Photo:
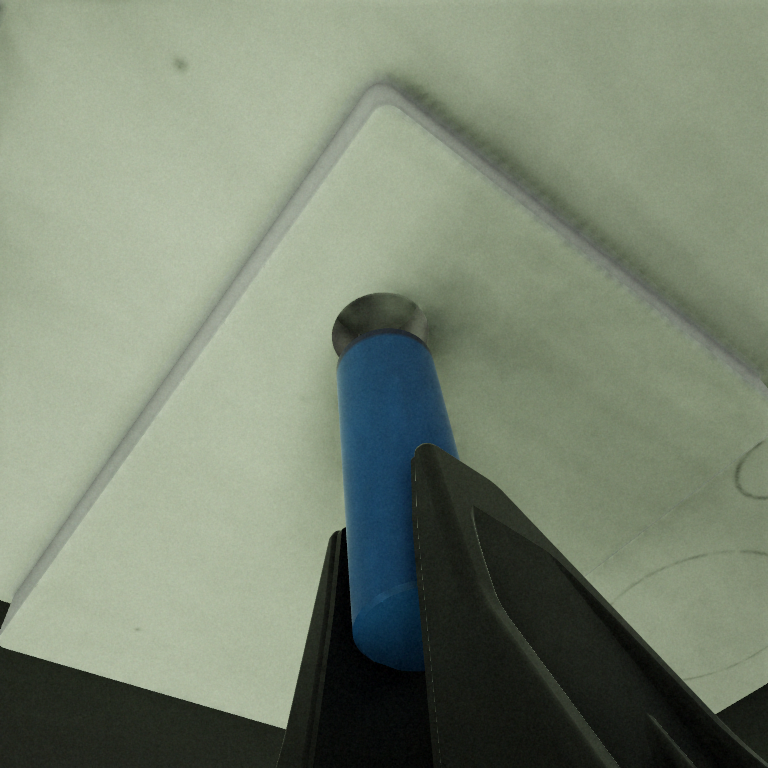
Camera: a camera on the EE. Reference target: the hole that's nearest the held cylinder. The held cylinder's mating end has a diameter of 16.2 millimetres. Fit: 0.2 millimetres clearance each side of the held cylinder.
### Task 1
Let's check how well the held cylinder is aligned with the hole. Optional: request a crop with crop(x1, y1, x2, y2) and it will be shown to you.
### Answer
crop(290, 180, 640, 530)
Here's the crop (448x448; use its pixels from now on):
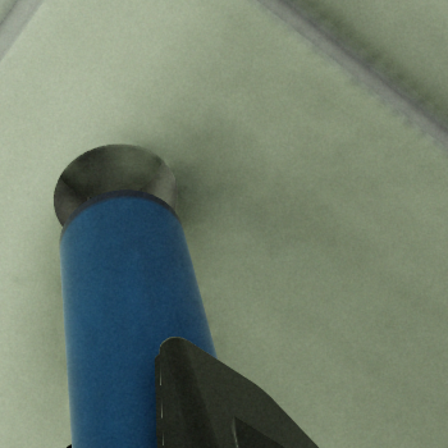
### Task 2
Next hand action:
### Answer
It's lined up and straight, so guide it straight in.
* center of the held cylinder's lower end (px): x=121, y=241
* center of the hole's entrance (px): x=116, y=199
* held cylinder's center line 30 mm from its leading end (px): x=150, y=408
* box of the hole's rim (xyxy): [54, 145, 177, 249]
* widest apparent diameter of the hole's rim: 123 px
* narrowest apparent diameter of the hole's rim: 103 px
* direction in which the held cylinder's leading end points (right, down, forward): [-0.10, -0.58, 0.81]
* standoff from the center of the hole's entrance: 9.3 mm
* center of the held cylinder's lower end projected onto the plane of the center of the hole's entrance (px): x=115, y=202
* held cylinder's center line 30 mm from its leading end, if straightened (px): x=148, y=409
